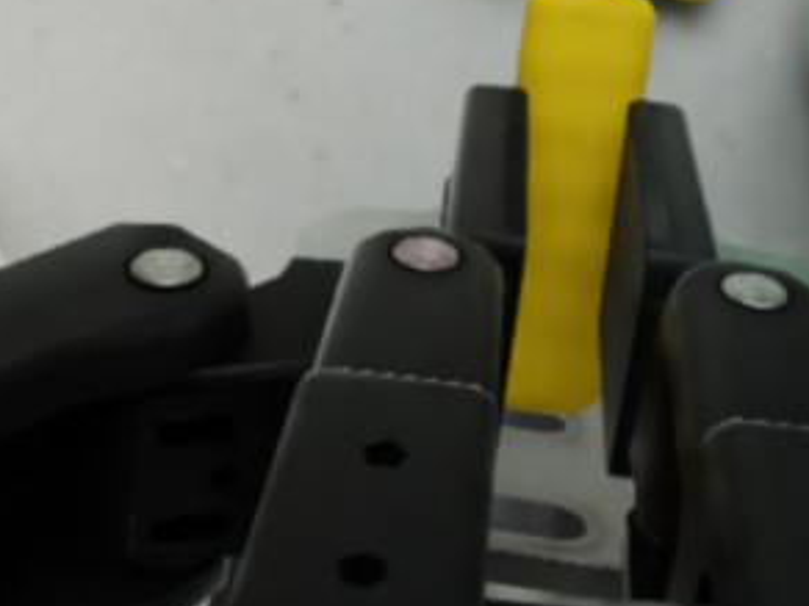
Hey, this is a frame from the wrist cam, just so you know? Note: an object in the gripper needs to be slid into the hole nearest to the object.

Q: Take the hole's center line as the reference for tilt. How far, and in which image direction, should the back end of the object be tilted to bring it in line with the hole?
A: 2° to the right
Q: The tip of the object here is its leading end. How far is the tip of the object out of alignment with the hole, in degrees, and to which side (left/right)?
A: 2 degrees, right
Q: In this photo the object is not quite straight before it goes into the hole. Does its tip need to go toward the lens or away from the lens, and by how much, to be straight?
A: Toward the lens, 4°
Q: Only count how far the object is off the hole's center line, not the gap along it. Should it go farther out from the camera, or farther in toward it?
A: Farther out from the camera, 3.8 mm.
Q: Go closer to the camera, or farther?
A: Farther.
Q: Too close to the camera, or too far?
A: Too close.
